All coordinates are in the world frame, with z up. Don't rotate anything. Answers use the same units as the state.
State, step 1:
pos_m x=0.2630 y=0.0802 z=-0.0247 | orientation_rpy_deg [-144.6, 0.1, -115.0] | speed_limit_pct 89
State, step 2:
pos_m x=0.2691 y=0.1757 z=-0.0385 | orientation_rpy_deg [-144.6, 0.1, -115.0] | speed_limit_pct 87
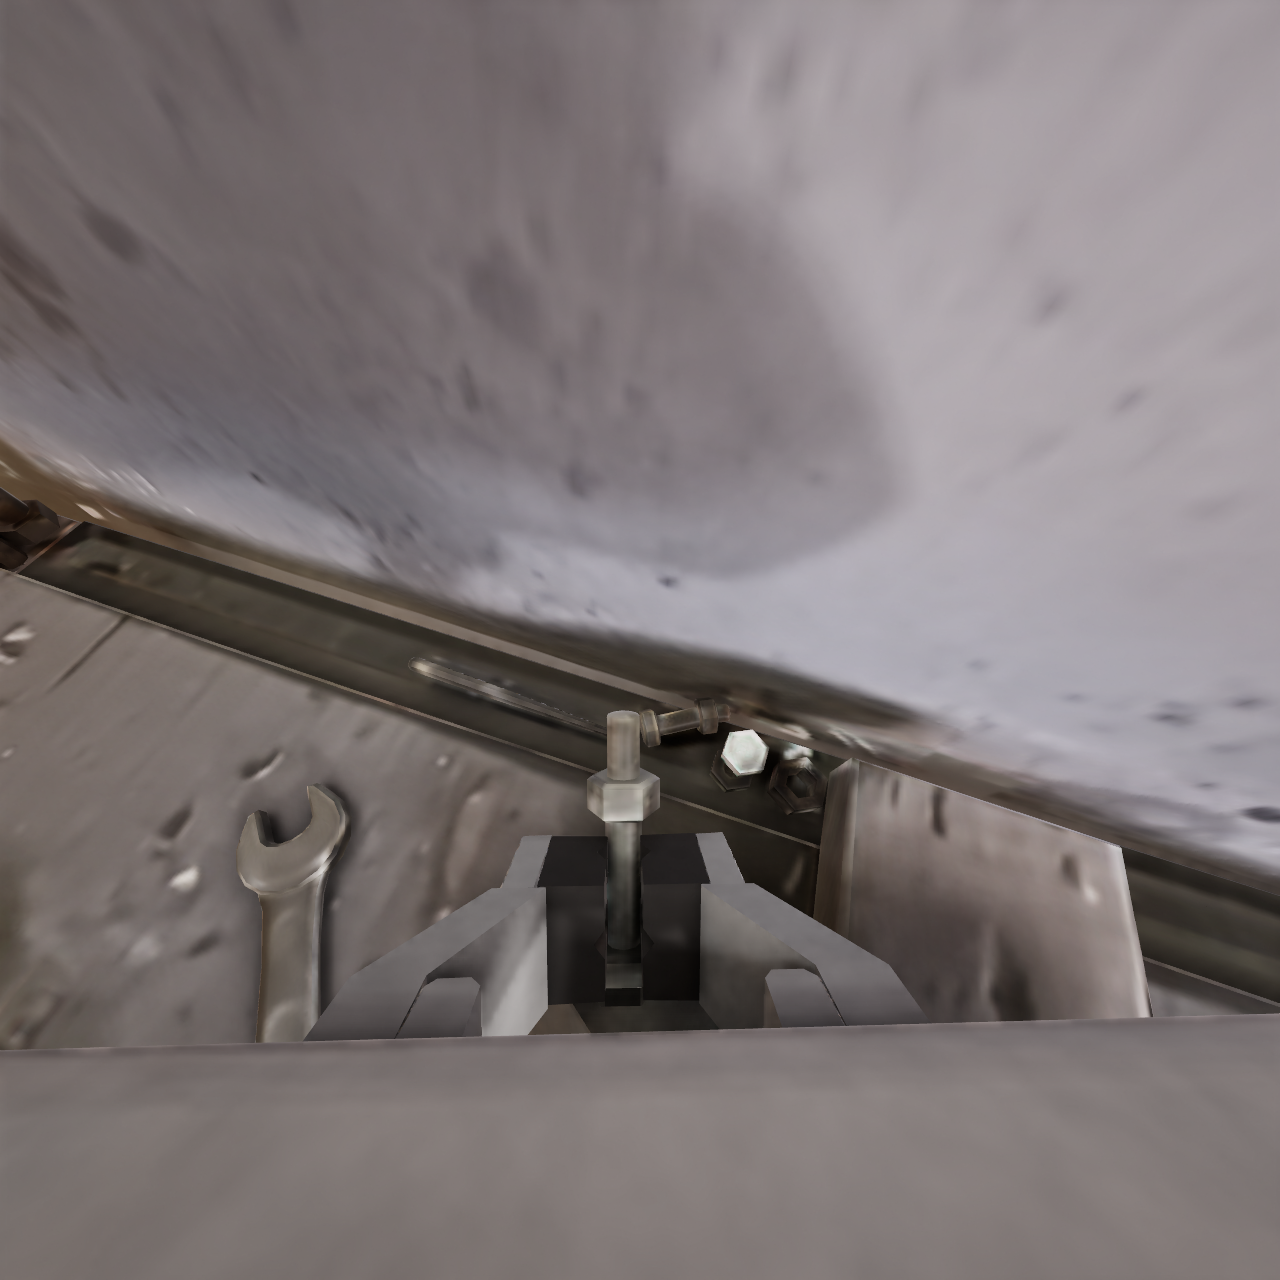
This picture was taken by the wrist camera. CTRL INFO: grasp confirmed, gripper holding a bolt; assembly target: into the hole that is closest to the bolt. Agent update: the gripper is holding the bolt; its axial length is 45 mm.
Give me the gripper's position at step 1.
x=0.2630 y=0.0802 z=-0.0247
